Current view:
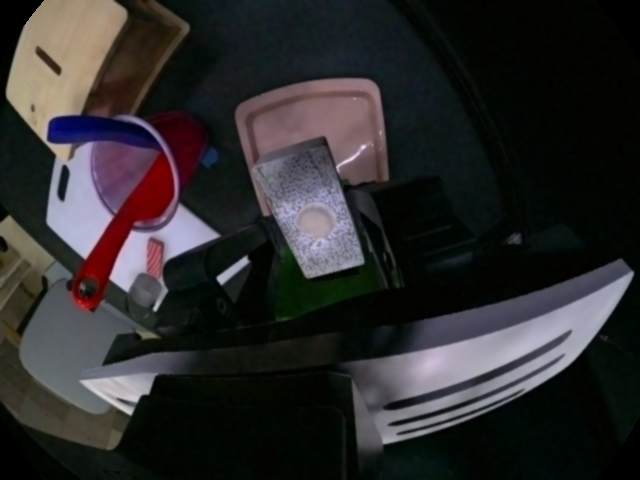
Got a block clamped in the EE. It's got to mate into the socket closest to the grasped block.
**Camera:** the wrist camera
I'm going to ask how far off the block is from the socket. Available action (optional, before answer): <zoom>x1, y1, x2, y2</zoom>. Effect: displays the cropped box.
<zoom>190, 40, 470, 320</zoom>
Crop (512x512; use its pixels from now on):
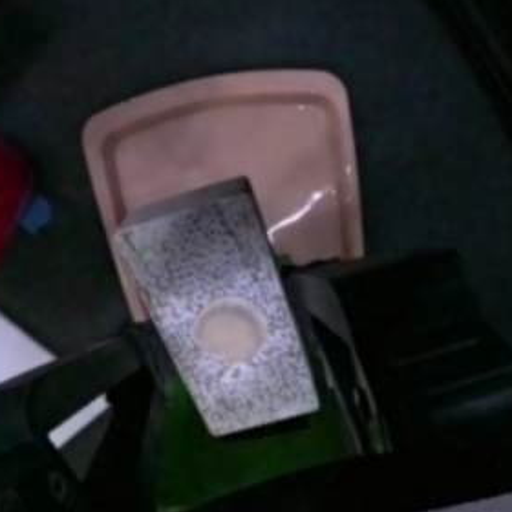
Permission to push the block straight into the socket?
No. Swing the block's rear end 8° to the right and 3° toward the viewer, pivoting on its leading end. Shift the block 2.9 mm to the left and 10.7 mm away from the viewer. Then slide it straight in.
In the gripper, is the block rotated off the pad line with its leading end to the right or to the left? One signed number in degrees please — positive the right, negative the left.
+1
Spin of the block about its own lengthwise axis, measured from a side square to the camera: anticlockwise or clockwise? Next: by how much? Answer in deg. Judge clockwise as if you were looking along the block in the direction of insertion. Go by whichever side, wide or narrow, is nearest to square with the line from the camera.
11° clockwise
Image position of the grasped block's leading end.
(264, 402)
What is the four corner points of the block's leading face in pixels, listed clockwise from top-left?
(215, 396), (311, 369), (320, 409), (213, 437)
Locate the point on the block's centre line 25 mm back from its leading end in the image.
(240, 343)
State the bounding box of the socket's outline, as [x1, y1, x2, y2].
[209, 388, 312, 446]
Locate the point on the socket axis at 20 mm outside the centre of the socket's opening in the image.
(249, 375)
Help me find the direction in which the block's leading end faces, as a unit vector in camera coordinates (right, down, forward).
[0.33, 0.77, 0.55]
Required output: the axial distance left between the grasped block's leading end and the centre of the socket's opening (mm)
15.5
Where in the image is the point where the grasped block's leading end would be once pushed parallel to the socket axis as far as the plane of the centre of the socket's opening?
(270, 434)
